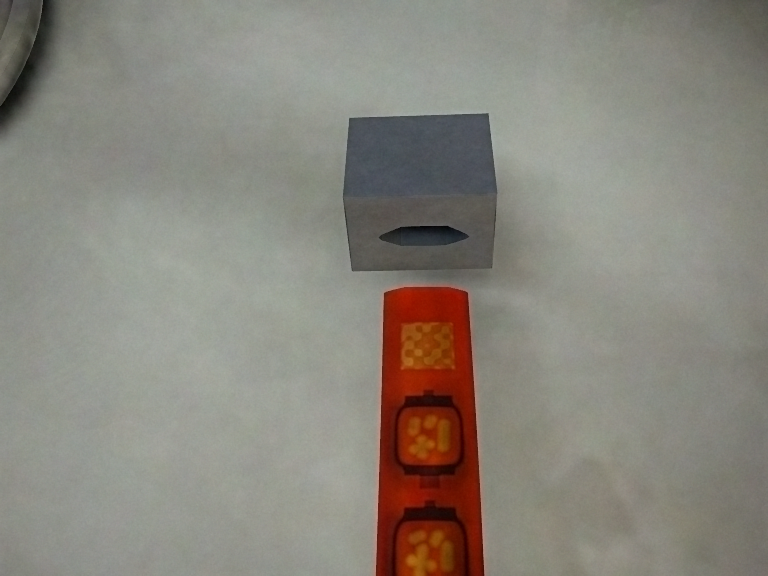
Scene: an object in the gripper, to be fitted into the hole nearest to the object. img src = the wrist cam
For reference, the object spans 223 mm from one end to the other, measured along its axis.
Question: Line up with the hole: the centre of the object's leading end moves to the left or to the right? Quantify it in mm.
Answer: 0 mm
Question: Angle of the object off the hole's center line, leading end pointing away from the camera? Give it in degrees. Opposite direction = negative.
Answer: -4
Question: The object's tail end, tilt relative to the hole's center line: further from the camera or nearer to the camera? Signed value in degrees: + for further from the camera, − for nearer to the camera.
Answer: 4
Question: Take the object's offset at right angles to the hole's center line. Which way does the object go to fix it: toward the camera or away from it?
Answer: Toward the camera, 7 mm.
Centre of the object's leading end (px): (425, 291)
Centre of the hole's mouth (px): (423, 236)
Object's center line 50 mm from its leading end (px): (428, 466)
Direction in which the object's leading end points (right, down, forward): [0.02, -0.79, 0.61]
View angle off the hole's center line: 44°
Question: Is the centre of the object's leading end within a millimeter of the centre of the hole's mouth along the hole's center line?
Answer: No
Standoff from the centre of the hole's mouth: 14 mm
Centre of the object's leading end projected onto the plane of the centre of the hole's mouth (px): (425, 254)
